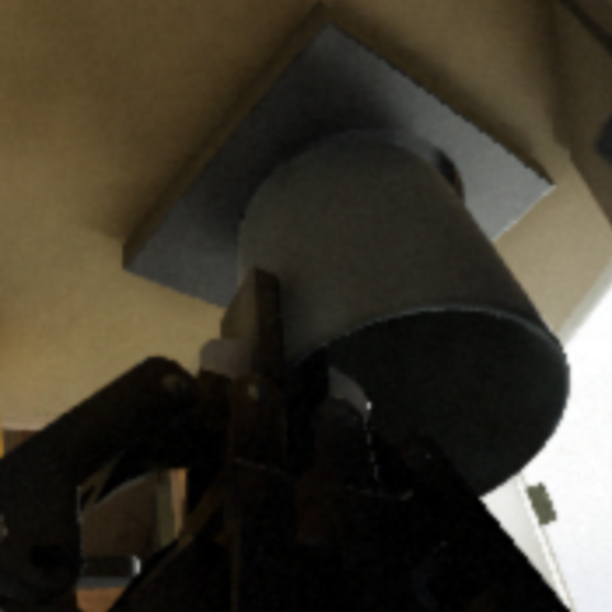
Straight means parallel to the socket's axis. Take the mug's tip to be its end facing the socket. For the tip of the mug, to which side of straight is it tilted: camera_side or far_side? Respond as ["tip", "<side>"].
["tip", "far_side"]

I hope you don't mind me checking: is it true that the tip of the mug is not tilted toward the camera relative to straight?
Yes

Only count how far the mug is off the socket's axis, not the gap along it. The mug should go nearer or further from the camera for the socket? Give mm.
Further, 6 mm.

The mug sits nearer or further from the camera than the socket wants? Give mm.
Nearer, 6 mm.

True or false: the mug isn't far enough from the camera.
True

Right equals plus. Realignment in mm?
3 mm

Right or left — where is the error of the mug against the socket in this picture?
Left
